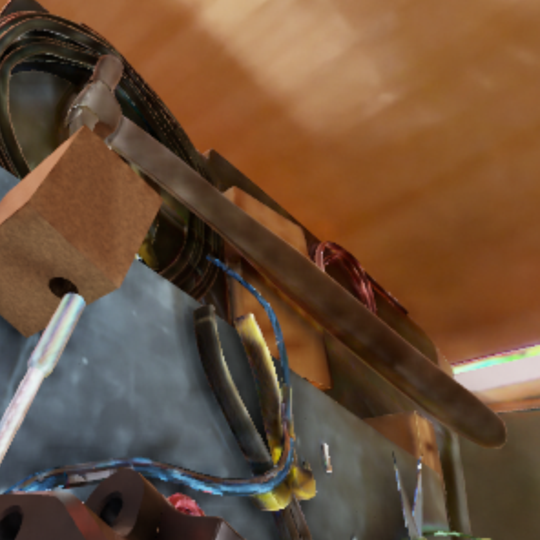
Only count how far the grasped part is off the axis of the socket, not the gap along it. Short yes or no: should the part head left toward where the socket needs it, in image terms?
Yes
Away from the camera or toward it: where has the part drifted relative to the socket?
Toward it
